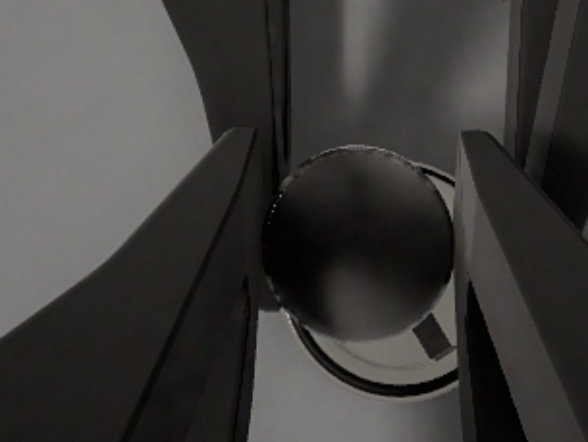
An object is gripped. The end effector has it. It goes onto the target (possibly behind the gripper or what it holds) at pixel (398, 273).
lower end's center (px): (357, 240)
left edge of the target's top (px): (293, 273)
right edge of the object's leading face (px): (453, 241)
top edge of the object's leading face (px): (356, 144)
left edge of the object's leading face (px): (262, 240)
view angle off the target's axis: 5 deg
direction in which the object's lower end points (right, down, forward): [0.03, 0.07, 1.00]
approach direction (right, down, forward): [0.01, 0.33, 0.94]
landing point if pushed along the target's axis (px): (353, 256)

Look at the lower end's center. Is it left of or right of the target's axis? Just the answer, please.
left

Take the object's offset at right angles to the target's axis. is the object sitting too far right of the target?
no

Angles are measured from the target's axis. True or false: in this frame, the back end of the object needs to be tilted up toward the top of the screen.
True

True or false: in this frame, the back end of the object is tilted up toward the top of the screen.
False

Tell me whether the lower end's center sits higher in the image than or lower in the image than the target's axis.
higher
